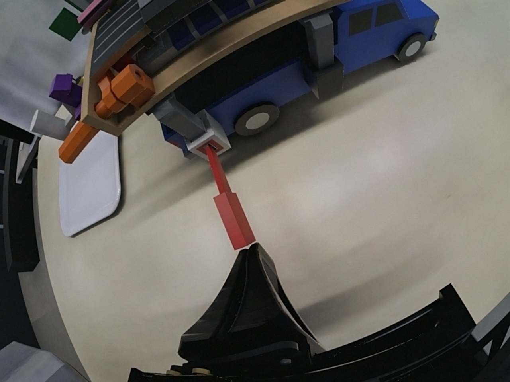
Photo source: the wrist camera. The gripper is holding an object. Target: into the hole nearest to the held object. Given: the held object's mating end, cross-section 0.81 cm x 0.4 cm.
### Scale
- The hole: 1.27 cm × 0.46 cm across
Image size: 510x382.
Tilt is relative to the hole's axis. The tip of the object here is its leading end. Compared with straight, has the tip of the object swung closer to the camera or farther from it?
closer

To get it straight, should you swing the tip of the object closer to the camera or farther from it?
farther

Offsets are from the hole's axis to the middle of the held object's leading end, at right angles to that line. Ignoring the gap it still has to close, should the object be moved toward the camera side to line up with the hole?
No

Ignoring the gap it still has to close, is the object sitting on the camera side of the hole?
Yes
